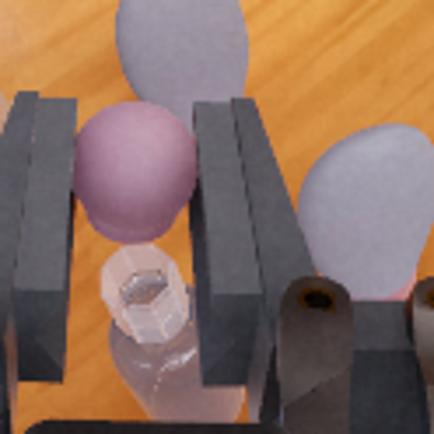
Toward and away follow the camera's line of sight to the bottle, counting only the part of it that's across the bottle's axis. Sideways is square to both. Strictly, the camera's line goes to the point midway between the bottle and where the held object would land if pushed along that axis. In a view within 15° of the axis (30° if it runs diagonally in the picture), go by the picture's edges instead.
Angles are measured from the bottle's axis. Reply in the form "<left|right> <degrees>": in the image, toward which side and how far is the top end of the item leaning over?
right 16
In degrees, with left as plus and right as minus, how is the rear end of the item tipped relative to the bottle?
-16°
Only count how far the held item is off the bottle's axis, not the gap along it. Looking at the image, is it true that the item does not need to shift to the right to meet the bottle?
Yes
